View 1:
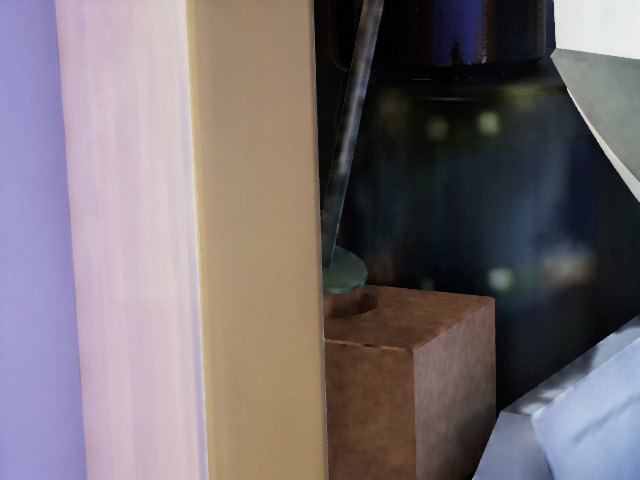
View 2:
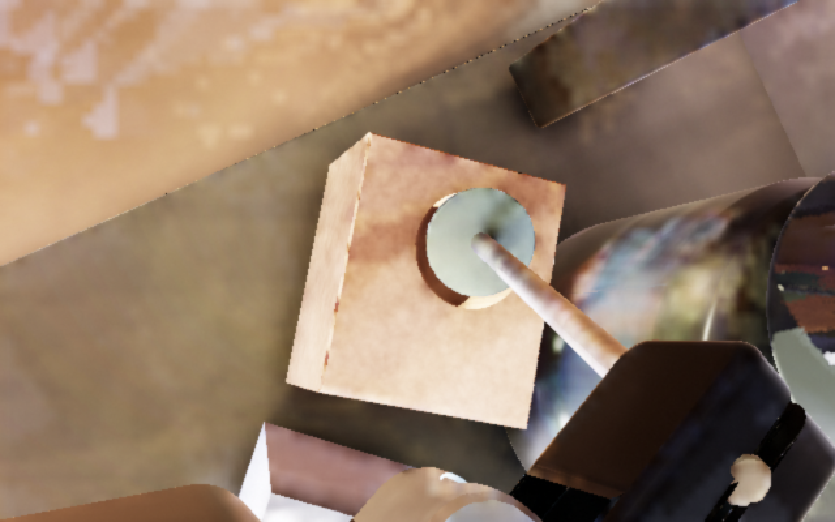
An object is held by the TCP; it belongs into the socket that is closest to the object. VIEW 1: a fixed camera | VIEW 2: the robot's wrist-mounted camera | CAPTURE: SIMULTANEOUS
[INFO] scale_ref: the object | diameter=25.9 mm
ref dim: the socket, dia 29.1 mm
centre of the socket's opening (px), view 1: [327, 303]
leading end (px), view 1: [320, 270]
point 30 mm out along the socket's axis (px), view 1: [323, 198]
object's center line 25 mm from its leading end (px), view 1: [336, 190]
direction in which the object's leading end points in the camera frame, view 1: [-0.17, 0.87, 0.47]
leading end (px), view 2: [479, 241]
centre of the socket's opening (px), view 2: [471, 249]
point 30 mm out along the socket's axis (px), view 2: [522, 237]
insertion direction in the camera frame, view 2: [-0.31, 0.08, 0.95]
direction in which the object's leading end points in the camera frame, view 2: [-0.12, -0.19, 0.97]
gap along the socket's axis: 10.1 mm
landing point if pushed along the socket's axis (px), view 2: [464, 245]
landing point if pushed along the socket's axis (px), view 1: [321, 305]

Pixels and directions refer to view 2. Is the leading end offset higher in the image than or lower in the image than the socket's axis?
higher

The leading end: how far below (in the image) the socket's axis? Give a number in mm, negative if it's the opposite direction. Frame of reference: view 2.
-1.4

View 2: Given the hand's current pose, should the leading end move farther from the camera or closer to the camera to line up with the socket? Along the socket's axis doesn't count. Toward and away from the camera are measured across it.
farther

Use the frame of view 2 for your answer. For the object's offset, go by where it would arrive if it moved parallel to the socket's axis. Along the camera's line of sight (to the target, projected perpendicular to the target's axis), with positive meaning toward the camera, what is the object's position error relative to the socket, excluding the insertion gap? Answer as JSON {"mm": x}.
{"mm": 1.6}

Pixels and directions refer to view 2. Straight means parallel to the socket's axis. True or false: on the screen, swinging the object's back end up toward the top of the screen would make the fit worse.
False

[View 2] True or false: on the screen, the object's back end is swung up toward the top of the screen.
False

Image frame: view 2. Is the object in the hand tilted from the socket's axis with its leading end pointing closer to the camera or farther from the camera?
farther

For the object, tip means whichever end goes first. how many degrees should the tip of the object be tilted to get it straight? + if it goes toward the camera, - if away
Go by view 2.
+14°

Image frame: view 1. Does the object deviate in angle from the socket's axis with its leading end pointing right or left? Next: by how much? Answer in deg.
12° left

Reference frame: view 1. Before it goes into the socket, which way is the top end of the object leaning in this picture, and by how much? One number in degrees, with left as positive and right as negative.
-12°
